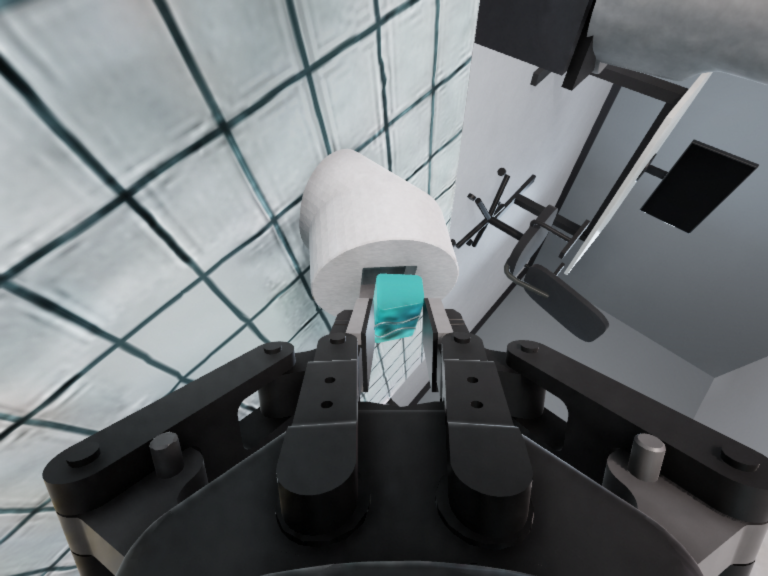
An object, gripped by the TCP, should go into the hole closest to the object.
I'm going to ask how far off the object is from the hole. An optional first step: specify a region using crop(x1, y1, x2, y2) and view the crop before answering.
crop(330, 220, 450, 340)
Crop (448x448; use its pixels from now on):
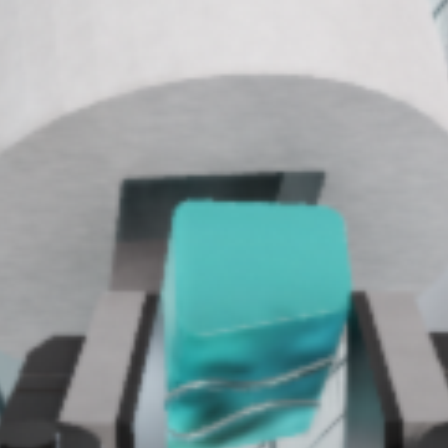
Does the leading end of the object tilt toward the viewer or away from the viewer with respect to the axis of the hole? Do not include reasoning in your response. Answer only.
away
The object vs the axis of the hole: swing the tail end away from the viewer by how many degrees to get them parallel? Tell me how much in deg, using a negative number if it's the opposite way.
4
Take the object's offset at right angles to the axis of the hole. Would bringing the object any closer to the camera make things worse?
No
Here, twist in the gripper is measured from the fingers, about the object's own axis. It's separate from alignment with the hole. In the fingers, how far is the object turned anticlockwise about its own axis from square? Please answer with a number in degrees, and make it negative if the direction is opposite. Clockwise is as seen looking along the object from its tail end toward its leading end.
-8
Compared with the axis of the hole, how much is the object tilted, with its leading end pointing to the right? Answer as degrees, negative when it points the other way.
5
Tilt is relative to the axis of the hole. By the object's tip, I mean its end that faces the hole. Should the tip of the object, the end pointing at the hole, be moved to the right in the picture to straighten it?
No
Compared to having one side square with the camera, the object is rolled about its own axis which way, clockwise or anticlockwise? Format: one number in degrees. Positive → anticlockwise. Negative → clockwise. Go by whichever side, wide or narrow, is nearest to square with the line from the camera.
-10
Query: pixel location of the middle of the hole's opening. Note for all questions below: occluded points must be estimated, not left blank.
(209, 252)
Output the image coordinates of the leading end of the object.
(243, 271)
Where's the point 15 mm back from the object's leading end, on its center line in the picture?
(249, 374)
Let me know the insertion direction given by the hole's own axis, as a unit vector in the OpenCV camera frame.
[-0.13, -0.83, 0.54]
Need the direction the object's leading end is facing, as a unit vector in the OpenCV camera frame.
[-0.04, -0.80, 0.60]
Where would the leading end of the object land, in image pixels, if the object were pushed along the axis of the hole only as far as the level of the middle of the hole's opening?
(240, 259)
